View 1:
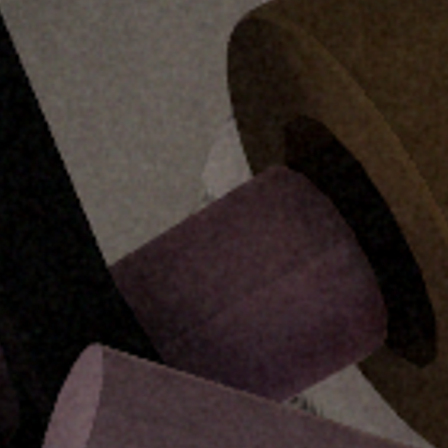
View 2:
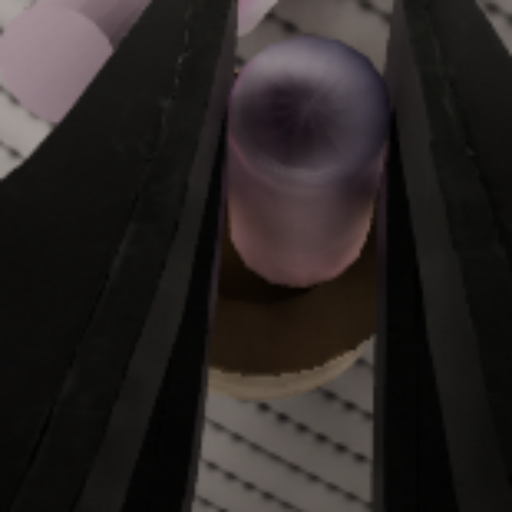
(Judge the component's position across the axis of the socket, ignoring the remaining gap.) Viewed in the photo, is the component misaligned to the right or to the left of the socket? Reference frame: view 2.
Right
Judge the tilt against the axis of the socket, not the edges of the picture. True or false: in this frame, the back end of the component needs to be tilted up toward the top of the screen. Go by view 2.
False
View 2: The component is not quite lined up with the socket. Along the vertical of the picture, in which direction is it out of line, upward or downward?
Downward
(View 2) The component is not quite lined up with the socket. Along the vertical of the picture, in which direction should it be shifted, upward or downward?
Upward
